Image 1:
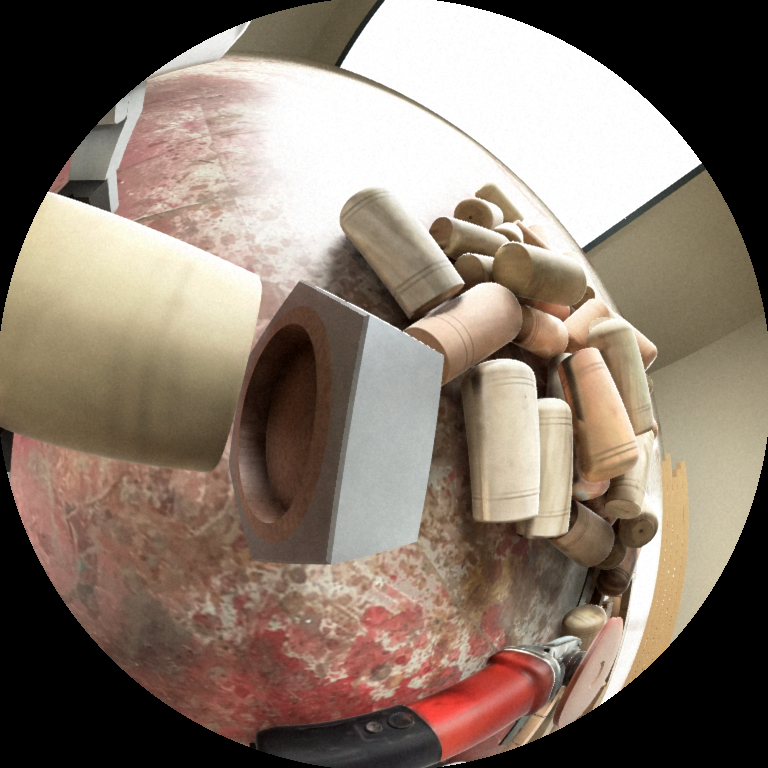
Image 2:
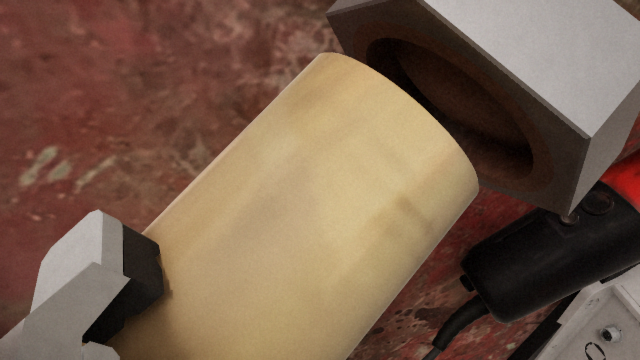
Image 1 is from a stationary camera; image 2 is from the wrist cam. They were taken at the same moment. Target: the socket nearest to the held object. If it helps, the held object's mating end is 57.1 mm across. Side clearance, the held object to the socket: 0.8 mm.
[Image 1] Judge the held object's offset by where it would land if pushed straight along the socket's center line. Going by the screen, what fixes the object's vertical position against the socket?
Bring it lower
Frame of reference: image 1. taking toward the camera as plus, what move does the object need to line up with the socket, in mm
+3.1 mm
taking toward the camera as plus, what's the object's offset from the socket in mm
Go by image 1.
-3.1 mm
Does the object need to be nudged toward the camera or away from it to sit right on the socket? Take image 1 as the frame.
Toward it
